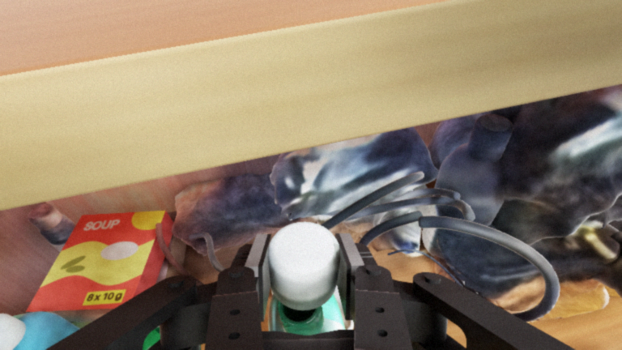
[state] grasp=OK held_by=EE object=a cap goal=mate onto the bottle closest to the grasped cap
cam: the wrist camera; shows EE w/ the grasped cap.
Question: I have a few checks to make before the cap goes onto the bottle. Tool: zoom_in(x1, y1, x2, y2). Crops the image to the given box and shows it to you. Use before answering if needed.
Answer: zoom_in(230, 210, 370, 350)
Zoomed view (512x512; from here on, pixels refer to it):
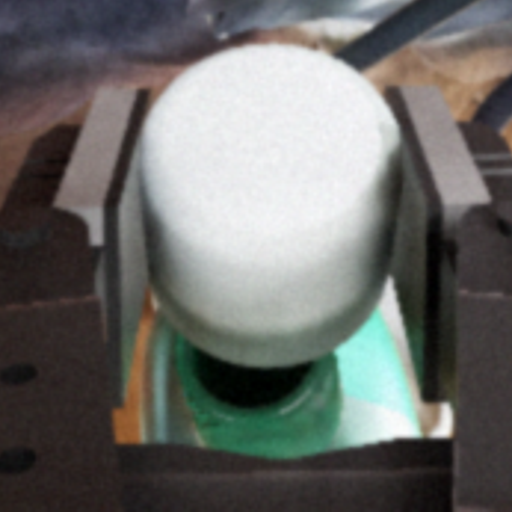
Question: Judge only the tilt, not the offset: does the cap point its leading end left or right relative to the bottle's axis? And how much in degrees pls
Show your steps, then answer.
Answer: Leading end at (268, 249)
20 mm back along its center line: (271, 156)
If it were straight, that would be at (251, 166)
The difference has a component of 21.1 px right
At about 8.67 px/mm, that's 21.1 / 8.67 = 2.4 mm
Its top leans asin(2.4 / 20) = 7° that way, so its leading end points left
Answer: 7° left
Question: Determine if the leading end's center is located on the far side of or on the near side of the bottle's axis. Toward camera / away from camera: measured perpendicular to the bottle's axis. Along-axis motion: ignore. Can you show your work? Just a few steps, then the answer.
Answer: Leading end at (268, 249), bottle at (252, 342)
Gap along the axis ≈ 22.9 mm
Pushed straight on, it lands at (284, 327)
Its miss has a component of 6.0 px to the far side
Scale that way ≈ 6.93 px/mm
Offset = 6.0 / 6.93 = 0.9 mm
Answer: far side
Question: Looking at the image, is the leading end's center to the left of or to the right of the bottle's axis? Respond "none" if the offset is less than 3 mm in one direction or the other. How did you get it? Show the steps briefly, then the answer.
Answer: Leading end at (268, 249), bottle at (252, 342)
Gap along the axis ≈ 22.9 mm
Pushed straight on, it lands at (284, 327)
Its miss has a component of 34.3 px right
Scale that way ≈ 7.18 px/mm
Offset = 34.3 / 7.18 = 4.8 mm
Answer: right
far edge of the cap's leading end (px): (244, 149)
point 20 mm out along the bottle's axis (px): (236, 275)
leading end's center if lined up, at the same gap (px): (233, 265)
